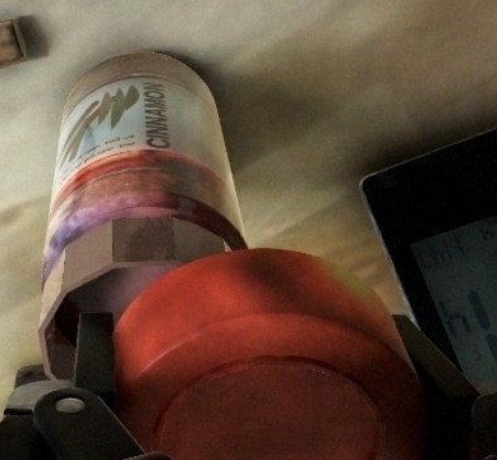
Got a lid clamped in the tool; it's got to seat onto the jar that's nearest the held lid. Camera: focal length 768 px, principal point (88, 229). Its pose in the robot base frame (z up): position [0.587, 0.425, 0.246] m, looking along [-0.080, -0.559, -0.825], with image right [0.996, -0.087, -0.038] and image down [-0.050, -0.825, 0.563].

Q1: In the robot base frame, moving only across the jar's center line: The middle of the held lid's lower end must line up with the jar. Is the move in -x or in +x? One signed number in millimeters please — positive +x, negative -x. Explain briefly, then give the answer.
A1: Move right ≈ -20.9 mm, along [1.00, 0.07, 0.00]
Move away from the camera ≈ 8.9 mm, along [0.07, -1.00, 0.00]
x: -20.9 × 1.0 + 8.9 × 0.07 = -20.3 mm
=> -20.3

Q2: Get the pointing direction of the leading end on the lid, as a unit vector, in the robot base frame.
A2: [-0.01, -0.07, -1.00]

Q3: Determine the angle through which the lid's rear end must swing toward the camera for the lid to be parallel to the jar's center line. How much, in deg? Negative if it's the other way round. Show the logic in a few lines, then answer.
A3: If it were straight, the lid would be seen about 45° from end-on
It's seen about 41° from end-on
Its rear end leans 45 - 41 = 4° toward the camera, so its leading end points away from the camera
=> -4

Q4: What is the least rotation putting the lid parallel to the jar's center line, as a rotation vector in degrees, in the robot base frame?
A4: [4, -1, 0]

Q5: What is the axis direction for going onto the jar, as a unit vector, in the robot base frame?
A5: [0.00, 0.00, -1.00]

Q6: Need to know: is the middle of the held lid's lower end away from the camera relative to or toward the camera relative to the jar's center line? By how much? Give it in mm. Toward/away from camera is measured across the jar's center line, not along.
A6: toward, 8.9 mm
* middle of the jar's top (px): (149, 348)
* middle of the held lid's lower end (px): (250, 368)
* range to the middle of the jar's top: 17.9 cm
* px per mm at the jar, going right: 4.4
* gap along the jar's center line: 18.1 mm
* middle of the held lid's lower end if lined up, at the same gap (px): (151, 407)
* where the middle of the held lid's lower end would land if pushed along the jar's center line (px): (239, 310)
